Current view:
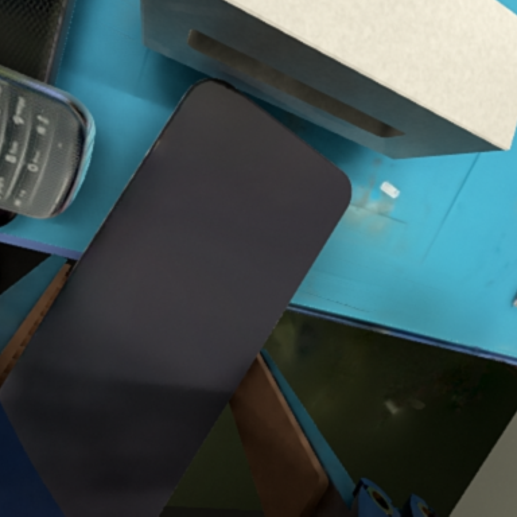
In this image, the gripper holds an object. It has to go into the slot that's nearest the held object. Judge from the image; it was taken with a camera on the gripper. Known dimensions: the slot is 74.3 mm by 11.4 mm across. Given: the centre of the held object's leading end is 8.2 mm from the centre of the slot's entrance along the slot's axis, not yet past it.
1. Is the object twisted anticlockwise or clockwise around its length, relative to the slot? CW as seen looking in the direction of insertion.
Clockwise
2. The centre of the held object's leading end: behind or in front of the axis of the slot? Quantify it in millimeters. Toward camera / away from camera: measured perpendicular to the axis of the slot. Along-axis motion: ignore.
16.5 mm behind
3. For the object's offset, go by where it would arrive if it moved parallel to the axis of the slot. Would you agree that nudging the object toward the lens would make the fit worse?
No
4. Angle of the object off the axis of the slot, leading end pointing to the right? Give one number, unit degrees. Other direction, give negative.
14
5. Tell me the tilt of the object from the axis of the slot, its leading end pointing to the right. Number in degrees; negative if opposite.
14
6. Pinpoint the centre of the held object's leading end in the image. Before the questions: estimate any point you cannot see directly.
(287, 131)
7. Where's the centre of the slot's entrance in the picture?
(302, 92)
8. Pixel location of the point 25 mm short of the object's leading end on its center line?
(250, 189)
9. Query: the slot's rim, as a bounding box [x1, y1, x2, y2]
[185, 27, 407, 138]
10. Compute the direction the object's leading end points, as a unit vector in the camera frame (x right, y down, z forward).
[0.53, -0.85, 0.03]
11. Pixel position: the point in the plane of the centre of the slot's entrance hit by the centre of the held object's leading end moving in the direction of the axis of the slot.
(294, 109)
